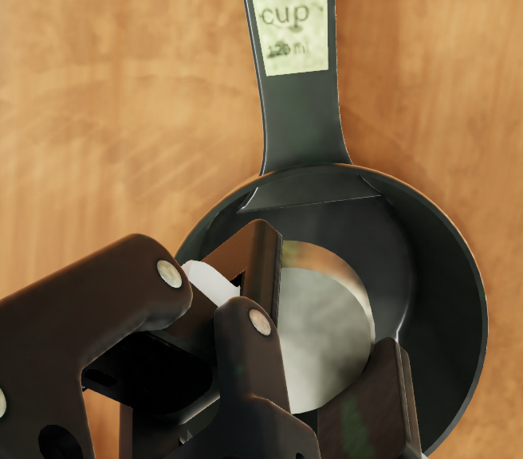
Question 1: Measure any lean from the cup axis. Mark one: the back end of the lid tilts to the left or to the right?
left

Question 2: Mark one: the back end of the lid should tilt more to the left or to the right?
right

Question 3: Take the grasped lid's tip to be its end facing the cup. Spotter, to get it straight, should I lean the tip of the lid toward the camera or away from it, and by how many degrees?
Away from the camera, 6°

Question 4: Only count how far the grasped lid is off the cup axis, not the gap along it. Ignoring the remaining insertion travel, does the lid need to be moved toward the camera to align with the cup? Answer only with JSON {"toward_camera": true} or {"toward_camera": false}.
{"toward_camera": false}

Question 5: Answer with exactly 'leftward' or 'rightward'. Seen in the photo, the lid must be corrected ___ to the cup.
rightward

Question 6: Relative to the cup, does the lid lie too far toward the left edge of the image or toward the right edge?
It lies too far toward the left edge.

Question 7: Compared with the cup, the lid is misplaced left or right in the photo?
Left
